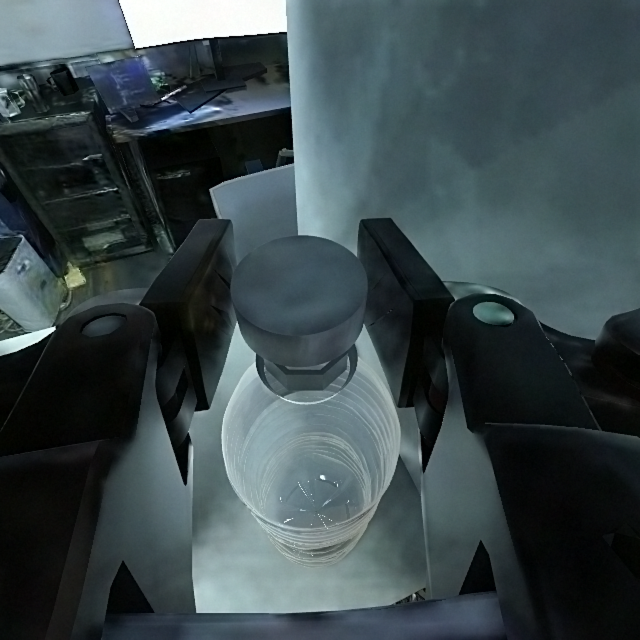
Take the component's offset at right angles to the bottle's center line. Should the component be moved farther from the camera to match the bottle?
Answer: Yes
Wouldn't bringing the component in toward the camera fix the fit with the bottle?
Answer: No
